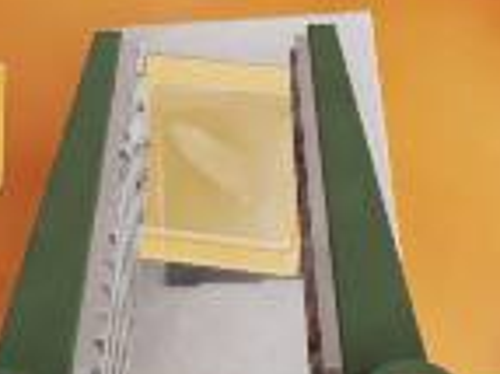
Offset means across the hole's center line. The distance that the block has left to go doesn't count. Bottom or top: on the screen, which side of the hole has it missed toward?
top
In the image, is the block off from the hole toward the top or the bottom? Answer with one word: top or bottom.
top
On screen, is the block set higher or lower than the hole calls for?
higher
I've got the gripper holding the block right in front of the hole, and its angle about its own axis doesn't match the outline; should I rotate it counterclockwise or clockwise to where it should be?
Rotate it 10° counterclockwise.
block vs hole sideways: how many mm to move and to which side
4.5 mm, right
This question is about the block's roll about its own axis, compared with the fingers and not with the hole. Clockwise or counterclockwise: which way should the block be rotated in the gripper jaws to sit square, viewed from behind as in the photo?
Counterclockwise
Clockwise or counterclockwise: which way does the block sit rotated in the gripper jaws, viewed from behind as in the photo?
Clockwise
